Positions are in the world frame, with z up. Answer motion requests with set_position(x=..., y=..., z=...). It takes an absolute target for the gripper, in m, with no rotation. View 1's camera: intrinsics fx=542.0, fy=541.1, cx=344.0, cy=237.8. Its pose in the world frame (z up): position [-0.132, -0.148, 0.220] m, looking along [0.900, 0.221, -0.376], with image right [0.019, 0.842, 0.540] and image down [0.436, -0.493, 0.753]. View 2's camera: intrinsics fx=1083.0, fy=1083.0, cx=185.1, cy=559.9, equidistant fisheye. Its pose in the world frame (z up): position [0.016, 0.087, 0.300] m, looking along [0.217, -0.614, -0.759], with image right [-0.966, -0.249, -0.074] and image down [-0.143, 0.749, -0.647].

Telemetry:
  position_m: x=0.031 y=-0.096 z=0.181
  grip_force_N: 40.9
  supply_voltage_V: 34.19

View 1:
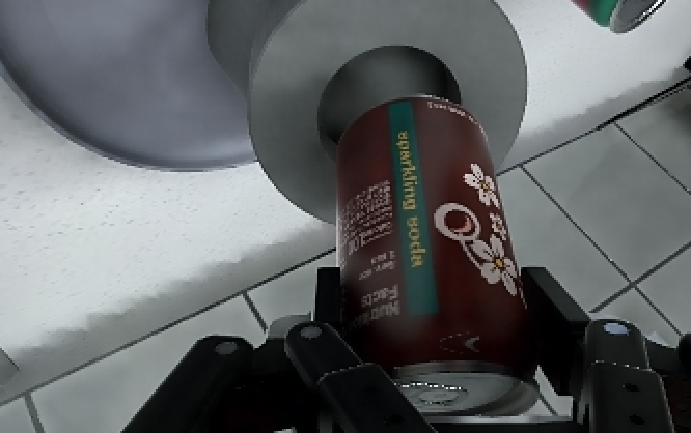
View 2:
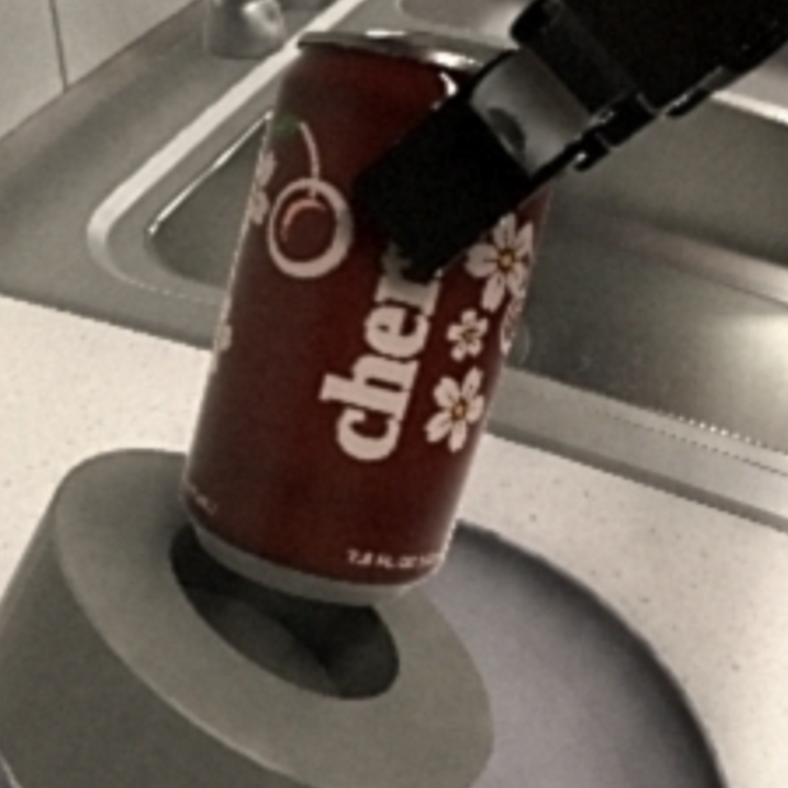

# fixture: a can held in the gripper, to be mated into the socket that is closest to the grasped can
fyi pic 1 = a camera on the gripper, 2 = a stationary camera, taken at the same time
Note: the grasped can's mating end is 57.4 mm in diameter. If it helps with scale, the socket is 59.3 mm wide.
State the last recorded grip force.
40.9 N
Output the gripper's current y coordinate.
-0.096 m
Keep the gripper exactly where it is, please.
set_position(x=0.031, y=-0.096, z=0.181)
